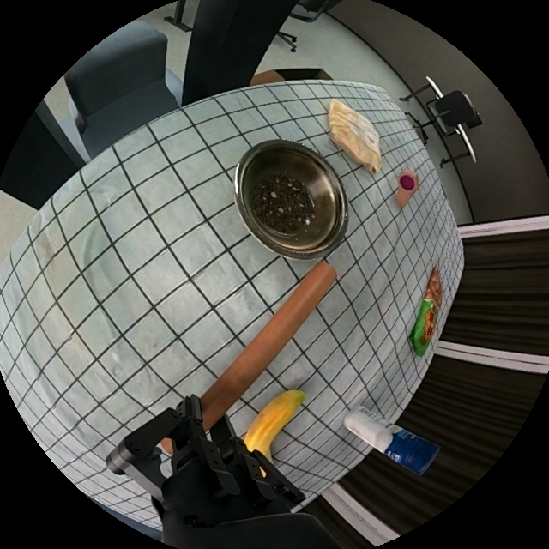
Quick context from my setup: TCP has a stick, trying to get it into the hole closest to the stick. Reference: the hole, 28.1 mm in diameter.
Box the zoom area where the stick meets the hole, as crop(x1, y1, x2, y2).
crop(250, 140, 480, 370)
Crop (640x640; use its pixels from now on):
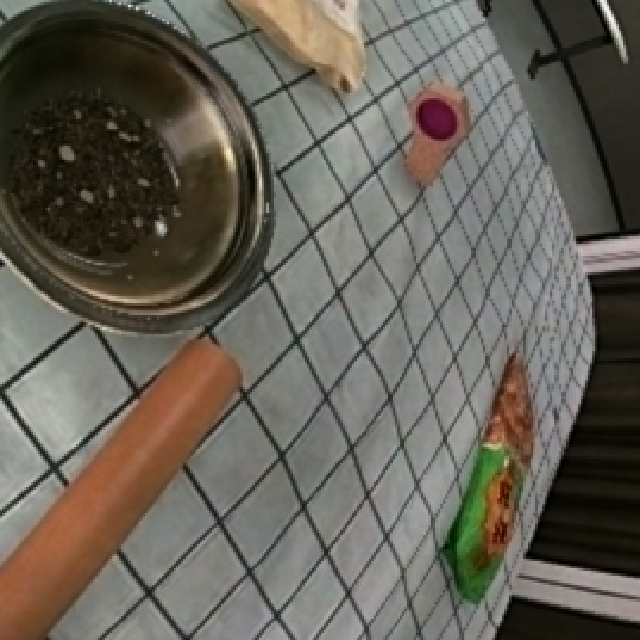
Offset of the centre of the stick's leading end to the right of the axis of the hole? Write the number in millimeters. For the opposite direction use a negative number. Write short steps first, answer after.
Leading end at [213, 363], hole at [436, 120]
Gap along the axis ≈ 255.2 mm
Pushed straight in, it lands at [426, 114]
Its miss has a component of 11.4 px to the left
Scale that way ≈ 1.53 px/mm
Offset = 11.4 / 1.53 = 7.5 mm
=> -7.5
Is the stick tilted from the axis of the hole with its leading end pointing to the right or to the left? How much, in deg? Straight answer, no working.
5° left
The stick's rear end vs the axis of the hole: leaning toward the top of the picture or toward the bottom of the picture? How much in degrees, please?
1° down
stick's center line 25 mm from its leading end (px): [175, 413]
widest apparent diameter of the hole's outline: 43 px
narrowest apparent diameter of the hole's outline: 35 px
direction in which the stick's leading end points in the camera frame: [0.63, -0.70, 0.33]
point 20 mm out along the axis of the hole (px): [428, 130]
